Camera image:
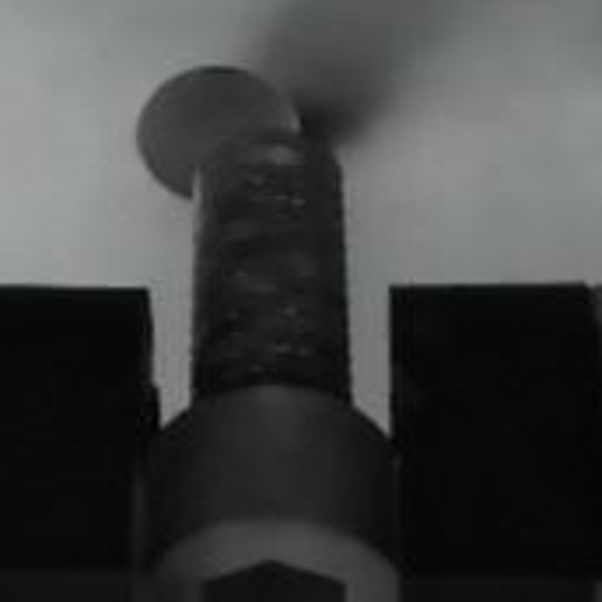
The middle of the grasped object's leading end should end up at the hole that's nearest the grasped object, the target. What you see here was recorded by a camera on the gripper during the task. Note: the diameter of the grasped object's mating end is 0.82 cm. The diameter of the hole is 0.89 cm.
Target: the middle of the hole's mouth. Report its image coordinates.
(218, 137)
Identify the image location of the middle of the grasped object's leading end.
(268, 176)
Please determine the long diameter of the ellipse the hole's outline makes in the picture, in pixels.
159 px
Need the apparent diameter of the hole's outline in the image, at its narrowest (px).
135 px
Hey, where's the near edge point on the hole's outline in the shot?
(219, 68)
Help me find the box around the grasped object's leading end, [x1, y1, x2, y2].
[193, 120, 343, 230]
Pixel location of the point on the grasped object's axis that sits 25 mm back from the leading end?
(273, 553)
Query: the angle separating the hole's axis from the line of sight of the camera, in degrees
33.2°
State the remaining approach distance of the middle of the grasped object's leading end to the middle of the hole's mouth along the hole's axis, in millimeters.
3.9 mm
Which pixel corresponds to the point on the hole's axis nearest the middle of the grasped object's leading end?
(216, 176)
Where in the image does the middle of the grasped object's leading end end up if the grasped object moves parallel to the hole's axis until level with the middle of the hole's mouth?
(268, 137)
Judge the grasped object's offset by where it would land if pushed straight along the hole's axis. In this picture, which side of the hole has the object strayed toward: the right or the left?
It has strayed toward the right.
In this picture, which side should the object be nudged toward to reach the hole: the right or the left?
It should be nudged toward the left.
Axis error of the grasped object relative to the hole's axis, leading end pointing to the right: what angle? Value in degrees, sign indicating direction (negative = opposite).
-1.1
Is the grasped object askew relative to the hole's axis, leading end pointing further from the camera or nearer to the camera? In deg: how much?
Nearer, 10.2°
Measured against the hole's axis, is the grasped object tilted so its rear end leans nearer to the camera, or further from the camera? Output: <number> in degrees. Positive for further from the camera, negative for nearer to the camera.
+10.2
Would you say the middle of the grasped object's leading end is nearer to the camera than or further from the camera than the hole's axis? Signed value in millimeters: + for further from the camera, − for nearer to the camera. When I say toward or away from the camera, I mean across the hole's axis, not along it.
-0.1
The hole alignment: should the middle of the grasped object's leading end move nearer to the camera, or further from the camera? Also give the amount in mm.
Further, 0.1 mm
